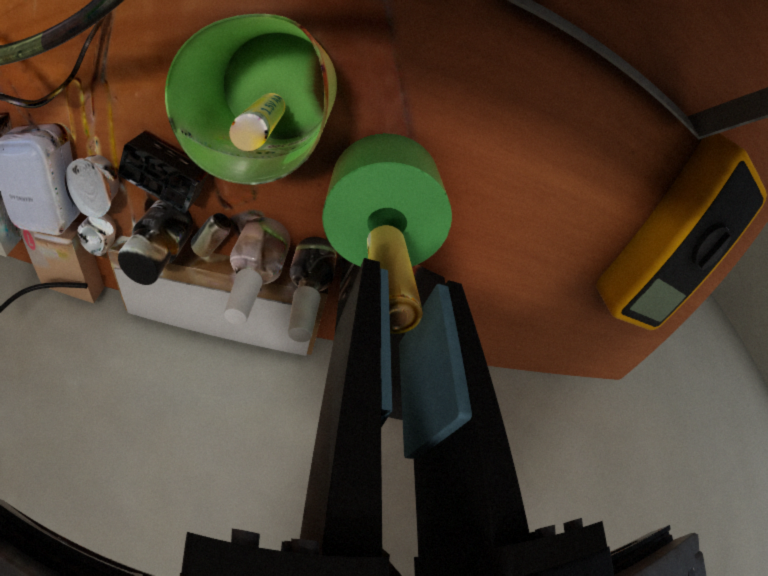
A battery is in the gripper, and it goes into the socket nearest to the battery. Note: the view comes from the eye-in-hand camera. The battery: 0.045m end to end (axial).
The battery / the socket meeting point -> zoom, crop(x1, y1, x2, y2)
crop(230, 120, 480, 370)
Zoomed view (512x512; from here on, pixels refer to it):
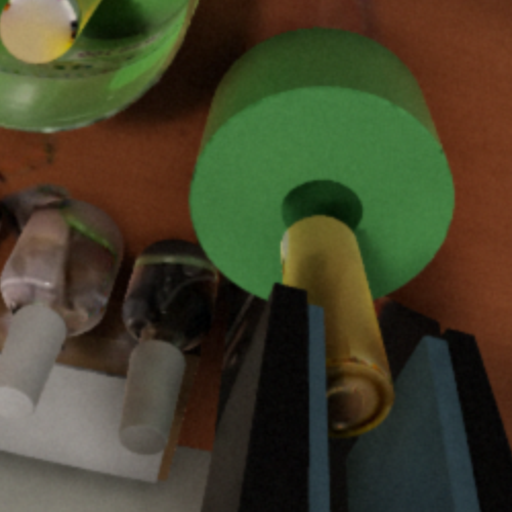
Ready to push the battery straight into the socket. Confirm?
Not yet. Tilt the battery's back end 3° left and 8° away from the camera, pivoting on its leading end. Move the battery 3.8 mm away from the camera. Then slide it straight in.
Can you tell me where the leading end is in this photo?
(319, 245)
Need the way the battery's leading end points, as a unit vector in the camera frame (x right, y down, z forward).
[-0.06, -0.58, 0.81]
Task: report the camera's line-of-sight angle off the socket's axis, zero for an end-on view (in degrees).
33°
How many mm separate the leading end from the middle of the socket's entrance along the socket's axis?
17.6 mm
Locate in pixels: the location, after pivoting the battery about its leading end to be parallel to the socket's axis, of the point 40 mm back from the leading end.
(324, 408)
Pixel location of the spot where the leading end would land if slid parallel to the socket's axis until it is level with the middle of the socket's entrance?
(317, 195)
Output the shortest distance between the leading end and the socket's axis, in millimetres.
3.9 mm
